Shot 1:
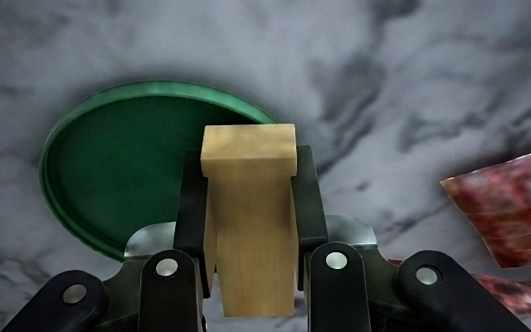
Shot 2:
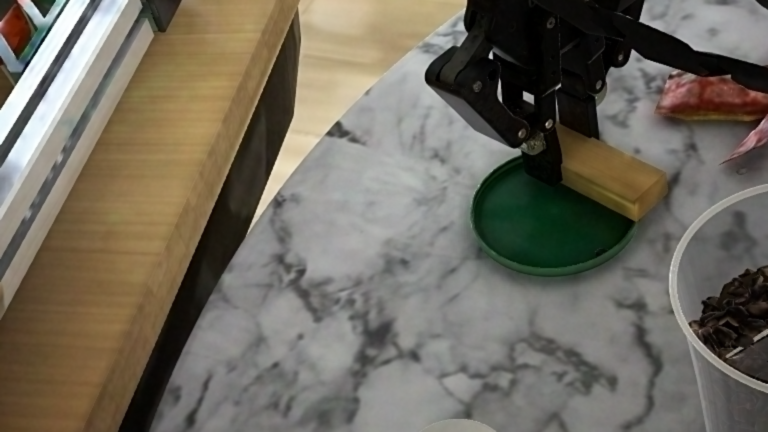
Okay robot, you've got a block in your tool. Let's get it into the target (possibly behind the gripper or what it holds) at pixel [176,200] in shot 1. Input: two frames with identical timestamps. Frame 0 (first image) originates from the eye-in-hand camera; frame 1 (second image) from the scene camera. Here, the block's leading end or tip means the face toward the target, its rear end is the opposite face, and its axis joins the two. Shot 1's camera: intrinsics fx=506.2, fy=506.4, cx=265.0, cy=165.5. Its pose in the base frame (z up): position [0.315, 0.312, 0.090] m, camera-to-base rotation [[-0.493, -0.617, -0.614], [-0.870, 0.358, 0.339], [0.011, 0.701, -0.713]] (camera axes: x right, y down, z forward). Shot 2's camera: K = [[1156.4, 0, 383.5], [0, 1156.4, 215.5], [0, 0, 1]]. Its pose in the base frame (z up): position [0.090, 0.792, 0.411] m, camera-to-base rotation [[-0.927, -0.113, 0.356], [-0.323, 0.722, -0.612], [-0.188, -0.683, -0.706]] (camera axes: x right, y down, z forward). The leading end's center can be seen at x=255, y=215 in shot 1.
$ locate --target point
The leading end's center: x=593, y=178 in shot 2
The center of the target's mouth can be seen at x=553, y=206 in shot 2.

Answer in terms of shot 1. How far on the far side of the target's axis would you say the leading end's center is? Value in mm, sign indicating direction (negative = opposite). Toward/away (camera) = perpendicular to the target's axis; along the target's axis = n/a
1.6
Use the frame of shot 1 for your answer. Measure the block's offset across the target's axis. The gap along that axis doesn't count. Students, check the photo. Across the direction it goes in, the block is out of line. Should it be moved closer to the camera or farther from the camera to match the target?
Closer
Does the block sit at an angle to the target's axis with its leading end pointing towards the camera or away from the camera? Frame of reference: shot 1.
Away
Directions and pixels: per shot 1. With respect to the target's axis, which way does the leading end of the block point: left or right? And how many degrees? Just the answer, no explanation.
1° right
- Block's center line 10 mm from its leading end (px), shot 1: x=254, y=239
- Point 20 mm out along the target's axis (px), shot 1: x=168, y=250
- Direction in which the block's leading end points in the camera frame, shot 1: [0.00, -0.67, 0.74]
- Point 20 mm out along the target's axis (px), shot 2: x=550, y=178
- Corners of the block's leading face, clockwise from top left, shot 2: x=523, y=164, x=554, y=137, x=668, y=193, x=636, y=222
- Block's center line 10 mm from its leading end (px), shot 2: x=591, y=164
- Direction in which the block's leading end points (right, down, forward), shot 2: [0.22, 0.70, 0.68]
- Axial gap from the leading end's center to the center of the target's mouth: 2.8 mm
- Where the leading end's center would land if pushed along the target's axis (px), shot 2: x=593, y=181
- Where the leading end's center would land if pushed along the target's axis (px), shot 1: x=255, y=209
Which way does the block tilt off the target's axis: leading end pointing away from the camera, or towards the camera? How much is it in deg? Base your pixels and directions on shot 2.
1° towards
